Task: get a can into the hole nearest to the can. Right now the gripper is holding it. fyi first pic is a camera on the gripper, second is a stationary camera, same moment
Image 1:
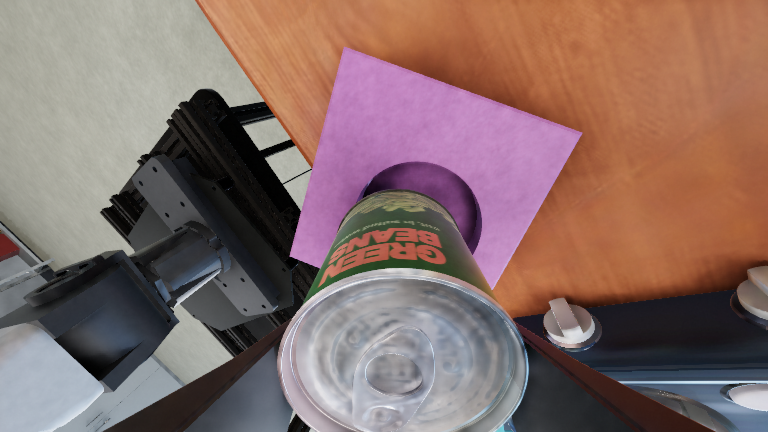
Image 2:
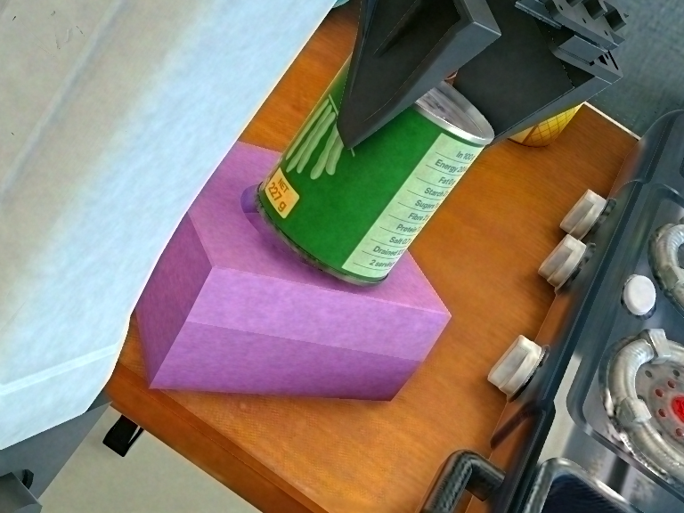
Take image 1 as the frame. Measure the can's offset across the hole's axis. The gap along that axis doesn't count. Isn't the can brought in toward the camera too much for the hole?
No

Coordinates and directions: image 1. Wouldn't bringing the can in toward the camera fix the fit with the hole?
Yes

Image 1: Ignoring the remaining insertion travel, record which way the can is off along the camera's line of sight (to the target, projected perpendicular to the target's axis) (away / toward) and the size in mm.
Away, 13 mm

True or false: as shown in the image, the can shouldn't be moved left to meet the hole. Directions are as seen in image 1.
True

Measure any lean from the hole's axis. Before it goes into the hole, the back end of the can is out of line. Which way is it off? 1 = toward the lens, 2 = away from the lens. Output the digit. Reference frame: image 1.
2

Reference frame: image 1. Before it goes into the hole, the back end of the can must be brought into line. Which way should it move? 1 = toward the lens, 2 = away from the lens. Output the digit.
1

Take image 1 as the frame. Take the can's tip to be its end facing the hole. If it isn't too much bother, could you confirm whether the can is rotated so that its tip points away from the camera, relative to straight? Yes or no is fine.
No

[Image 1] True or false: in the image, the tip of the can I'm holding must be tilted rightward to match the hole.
True
